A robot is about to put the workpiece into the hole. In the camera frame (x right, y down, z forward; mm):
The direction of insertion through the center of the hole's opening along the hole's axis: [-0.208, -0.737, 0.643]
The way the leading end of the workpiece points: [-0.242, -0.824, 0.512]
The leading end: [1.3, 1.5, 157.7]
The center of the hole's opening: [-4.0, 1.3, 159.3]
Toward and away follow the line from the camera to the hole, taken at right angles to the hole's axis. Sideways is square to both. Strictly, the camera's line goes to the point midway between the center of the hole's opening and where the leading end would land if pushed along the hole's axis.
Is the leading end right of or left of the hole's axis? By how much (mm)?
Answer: 5.0 mm right

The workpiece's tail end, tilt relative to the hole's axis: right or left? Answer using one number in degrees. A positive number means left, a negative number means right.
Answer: -1

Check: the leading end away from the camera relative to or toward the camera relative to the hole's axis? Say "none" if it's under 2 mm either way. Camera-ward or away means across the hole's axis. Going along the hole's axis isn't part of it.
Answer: none

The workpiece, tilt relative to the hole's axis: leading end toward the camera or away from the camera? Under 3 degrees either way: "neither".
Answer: toward
